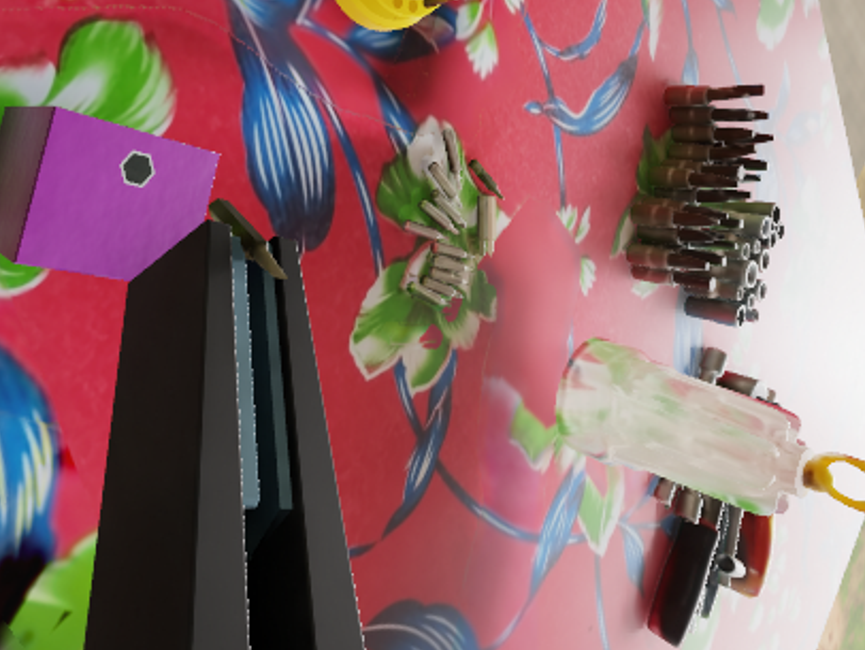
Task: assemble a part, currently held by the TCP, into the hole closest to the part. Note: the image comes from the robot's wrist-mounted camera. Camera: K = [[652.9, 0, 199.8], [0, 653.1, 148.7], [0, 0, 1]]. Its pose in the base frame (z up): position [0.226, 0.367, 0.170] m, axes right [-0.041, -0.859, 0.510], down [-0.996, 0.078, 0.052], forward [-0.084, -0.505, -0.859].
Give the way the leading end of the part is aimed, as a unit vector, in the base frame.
[0.26, -0.19, -0.95]
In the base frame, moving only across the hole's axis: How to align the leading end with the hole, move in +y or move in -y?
+y
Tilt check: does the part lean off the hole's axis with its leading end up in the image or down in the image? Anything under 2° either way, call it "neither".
up
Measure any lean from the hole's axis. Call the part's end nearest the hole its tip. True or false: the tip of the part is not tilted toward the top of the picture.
False
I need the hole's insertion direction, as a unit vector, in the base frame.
[0.00, 0.00, -1.00]
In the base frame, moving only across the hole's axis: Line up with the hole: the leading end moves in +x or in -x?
+x
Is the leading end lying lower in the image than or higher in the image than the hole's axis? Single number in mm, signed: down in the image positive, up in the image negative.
4.1
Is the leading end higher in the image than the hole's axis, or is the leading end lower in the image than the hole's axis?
lower
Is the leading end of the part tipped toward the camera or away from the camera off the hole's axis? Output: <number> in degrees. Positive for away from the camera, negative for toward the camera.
6
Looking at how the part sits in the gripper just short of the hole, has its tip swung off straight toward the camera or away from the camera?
Its tip has swung 6° away from the camera.
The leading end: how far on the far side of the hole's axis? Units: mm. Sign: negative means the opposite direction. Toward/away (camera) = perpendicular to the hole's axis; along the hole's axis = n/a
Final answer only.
2.2
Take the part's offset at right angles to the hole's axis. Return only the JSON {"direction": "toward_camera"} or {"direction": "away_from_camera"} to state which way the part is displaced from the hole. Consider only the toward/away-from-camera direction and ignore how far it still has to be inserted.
{"direction": "away_from_camera"}
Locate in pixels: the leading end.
(218, 207)
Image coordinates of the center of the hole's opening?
(137, 169)
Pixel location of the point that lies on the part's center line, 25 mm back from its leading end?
(280, 276)
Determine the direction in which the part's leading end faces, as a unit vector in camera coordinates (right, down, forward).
[-0.33, -0.32, 0.89]
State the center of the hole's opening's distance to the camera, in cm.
14.4 cm
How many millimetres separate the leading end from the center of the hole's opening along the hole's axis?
31.5 mm
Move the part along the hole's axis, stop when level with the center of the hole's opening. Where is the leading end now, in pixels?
(142, 189)
